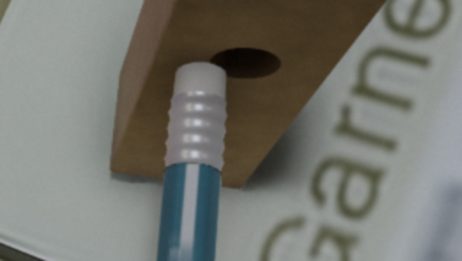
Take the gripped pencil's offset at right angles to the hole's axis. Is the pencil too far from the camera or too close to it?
Too far from the camera, by 1.3 mm.
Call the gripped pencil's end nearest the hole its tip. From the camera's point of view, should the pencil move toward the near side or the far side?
Toward the near side.
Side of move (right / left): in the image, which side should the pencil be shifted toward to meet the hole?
Right
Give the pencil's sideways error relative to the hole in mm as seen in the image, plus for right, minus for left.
-5.5 mm
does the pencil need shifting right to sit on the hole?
yes
